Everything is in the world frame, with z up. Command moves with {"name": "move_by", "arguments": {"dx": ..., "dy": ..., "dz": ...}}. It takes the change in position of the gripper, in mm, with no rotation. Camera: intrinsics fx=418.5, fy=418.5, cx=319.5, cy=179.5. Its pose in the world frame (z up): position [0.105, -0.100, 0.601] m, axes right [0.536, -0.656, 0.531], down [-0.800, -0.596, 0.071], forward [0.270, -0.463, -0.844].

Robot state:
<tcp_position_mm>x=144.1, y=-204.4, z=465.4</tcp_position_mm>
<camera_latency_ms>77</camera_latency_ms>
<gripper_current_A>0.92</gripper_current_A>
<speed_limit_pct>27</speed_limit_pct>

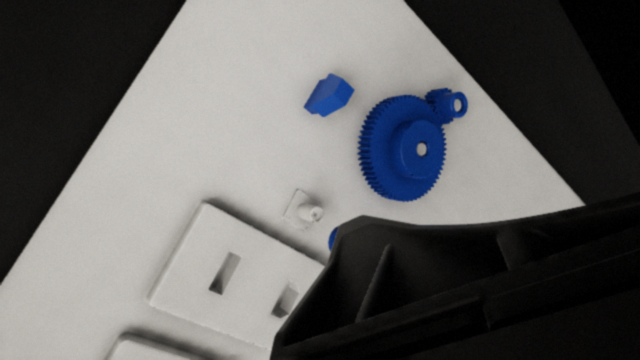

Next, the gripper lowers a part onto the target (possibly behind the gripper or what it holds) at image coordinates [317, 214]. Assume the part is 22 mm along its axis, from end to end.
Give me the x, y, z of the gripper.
x=144.1, y=-204.4, z=465.4
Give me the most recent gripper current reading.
0.92 A
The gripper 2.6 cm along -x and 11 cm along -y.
{"name": "move_by", "arguments": {"dx": -26.0, "dy": -110.0, "dz": 0.0}}
